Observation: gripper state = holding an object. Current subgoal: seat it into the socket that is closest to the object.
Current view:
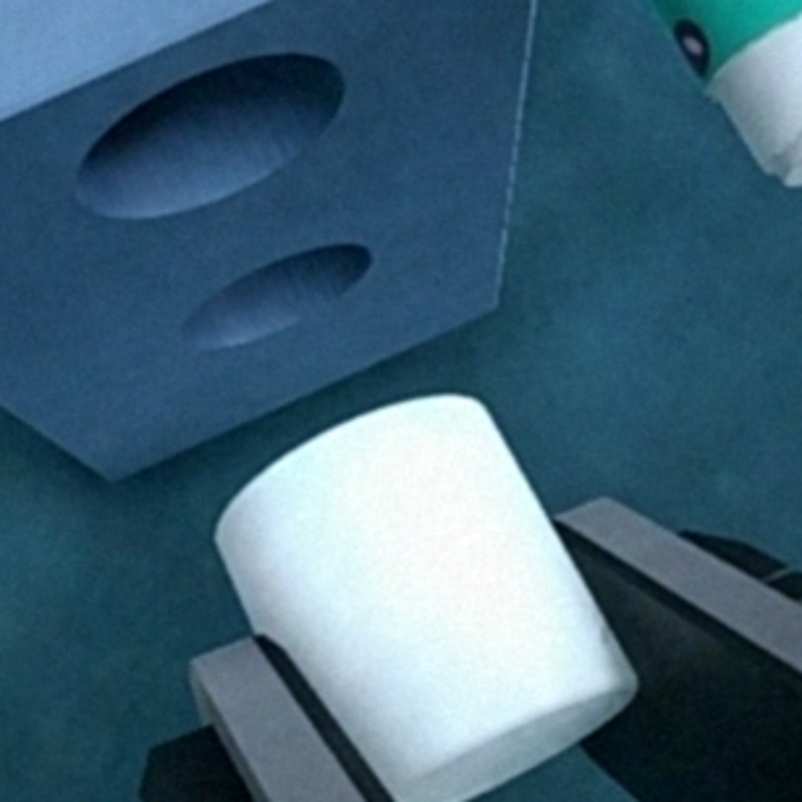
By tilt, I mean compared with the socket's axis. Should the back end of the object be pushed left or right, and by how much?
Left, 2°
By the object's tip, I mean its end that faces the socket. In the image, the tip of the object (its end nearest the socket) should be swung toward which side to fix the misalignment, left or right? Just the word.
right
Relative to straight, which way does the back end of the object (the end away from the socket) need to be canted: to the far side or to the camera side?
Far side
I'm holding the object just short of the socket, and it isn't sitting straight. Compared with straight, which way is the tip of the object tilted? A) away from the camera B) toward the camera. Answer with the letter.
A
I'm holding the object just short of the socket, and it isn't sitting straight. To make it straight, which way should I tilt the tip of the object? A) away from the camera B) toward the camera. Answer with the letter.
B
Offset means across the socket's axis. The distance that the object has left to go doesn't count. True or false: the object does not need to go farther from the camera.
True
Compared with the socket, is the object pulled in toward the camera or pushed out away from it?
Pushed out
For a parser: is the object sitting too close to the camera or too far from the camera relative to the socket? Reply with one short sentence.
It is too far from the camera.
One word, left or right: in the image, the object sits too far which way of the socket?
left
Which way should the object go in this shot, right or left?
It should go right.
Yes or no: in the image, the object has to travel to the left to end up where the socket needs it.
No
